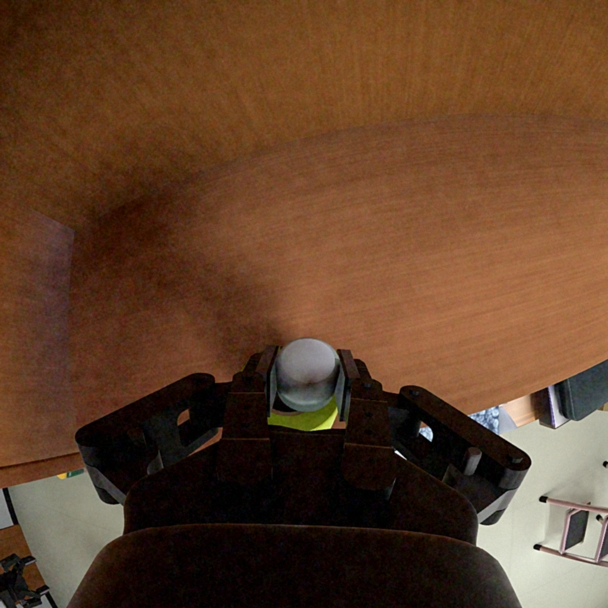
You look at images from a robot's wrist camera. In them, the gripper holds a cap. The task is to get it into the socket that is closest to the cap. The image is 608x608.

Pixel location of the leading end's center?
(305, 385)
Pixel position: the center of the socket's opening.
(288, 386)
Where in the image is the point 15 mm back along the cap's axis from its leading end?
(307, 370)
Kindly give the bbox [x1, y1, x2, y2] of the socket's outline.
[258, 362, 317, 412]
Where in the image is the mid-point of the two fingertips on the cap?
(307, 369)
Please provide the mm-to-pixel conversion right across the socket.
1.9
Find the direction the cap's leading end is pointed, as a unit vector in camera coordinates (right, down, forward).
[-0.04, 0.71, 0.70]
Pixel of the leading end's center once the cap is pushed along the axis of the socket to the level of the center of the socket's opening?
(305, 389)
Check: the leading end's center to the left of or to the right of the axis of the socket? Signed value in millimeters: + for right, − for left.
9.5
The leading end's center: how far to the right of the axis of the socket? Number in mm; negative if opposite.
9.5
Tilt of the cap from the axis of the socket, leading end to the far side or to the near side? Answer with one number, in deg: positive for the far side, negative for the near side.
2
